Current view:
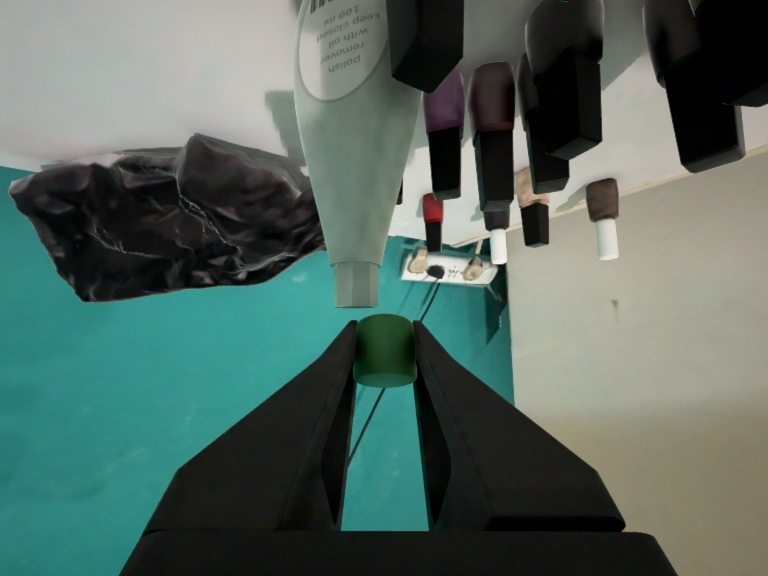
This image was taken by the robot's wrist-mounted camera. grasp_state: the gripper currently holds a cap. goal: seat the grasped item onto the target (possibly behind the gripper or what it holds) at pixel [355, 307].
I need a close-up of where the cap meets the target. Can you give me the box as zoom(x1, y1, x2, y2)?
zoom(300, 280, 460, 440)
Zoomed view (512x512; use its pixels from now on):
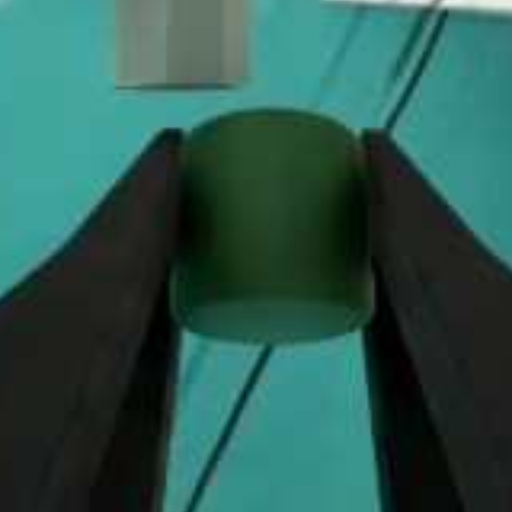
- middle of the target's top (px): (178, 87)
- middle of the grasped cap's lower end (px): (271, 144)
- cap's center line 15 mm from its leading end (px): (271, 263)
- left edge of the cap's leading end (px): (179, 143)
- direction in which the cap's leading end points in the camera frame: [0.00, -0.84, 0.54]
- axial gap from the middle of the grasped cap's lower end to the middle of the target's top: 7.2 mm
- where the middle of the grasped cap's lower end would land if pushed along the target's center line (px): (270, 86)
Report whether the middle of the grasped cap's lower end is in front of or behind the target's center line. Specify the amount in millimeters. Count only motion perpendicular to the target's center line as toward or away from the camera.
Can't tell exactly from this view: probably between 8.0 mm in front and 16.0 mm behind. I'd look again from closer, or from another side.
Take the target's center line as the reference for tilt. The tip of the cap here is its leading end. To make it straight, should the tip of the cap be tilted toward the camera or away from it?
The tip should be tilted 25.8° toward the camera.
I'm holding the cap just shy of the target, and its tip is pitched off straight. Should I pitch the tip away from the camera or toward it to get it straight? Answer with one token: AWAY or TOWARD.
TOWARD
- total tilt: 25.9 deg
